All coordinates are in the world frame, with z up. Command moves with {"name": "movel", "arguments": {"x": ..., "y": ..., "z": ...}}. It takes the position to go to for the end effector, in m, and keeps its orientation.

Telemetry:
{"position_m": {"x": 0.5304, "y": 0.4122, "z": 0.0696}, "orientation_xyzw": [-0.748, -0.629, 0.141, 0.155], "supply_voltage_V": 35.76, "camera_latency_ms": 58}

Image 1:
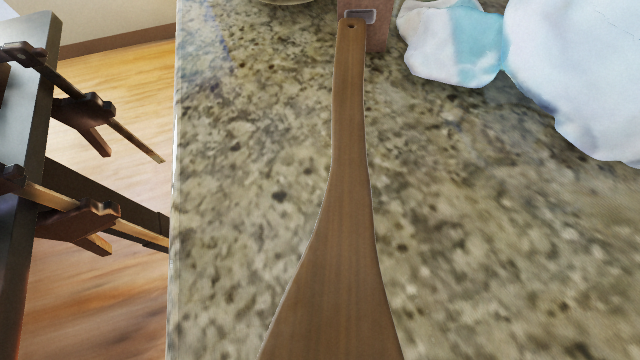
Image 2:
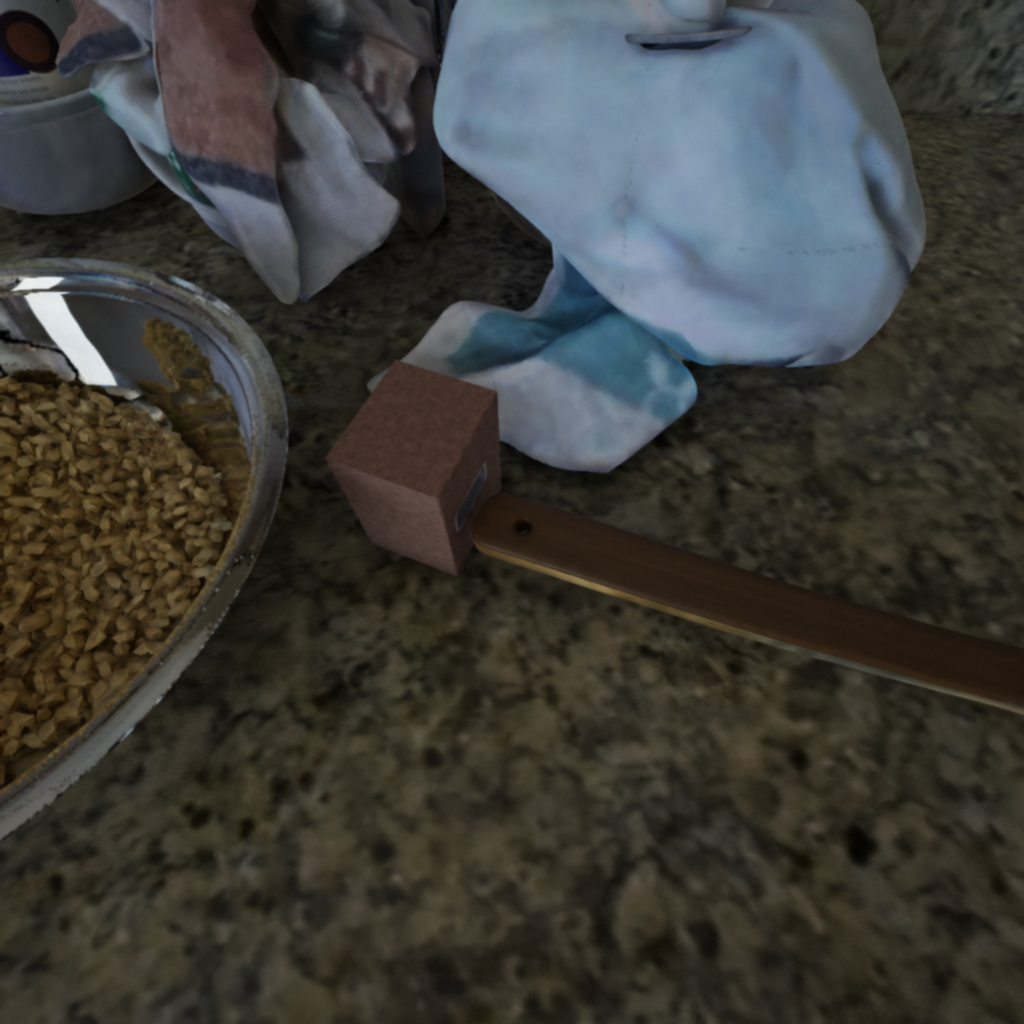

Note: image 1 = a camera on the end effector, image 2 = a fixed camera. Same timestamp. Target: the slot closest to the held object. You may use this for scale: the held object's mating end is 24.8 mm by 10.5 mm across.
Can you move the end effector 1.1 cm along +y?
{"name": "movel", "arguments": {"x": 0.5304, "y": 0.4232, "z": 0.0696}}
